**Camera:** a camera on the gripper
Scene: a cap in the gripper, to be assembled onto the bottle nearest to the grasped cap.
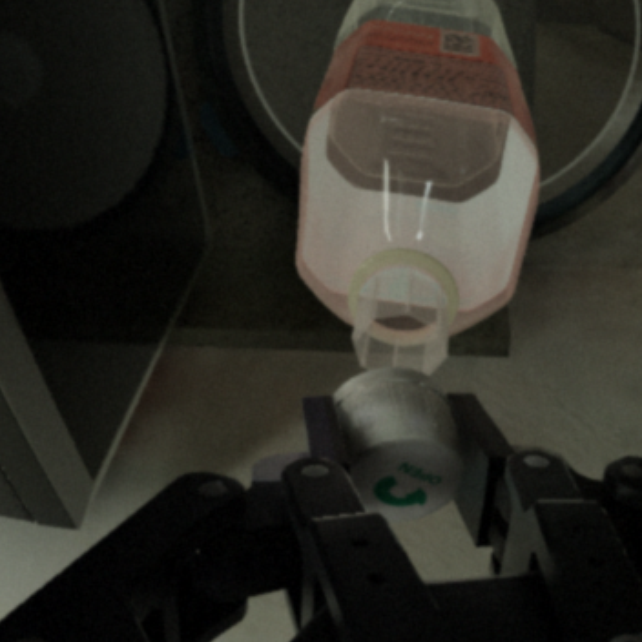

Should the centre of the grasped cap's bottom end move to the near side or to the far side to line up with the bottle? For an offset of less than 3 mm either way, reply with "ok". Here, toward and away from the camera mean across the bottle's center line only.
near side
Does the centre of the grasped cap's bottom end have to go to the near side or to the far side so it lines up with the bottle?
near side
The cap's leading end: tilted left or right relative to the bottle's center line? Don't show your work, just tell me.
left
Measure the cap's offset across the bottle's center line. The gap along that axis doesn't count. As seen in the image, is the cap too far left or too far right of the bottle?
Too far left
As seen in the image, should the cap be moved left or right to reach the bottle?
Right
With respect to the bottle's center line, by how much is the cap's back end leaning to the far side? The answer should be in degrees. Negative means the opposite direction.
-4
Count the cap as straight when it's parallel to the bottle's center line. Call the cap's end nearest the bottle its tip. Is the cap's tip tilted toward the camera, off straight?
No.
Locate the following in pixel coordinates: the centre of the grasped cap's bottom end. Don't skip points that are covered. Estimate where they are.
(385, 414)
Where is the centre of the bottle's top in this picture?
(400, 348)
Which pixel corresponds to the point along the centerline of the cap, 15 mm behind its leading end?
(393, 458)
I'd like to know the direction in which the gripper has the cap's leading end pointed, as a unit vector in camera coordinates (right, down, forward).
[-0.01, -0.61, 0.79]
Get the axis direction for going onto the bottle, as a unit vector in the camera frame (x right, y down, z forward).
[0.21, -0.65, 0.73]
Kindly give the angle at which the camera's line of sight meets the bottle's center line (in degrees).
41
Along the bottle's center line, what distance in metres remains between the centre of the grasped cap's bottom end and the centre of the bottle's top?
0.0182 m
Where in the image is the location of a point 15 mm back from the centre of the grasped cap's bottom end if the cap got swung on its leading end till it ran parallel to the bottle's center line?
(379, 460)
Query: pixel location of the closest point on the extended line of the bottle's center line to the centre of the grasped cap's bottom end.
(394, 397)
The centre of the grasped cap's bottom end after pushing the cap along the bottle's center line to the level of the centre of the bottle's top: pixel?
(391, 364)
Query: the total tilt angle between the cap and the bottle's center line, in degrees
13
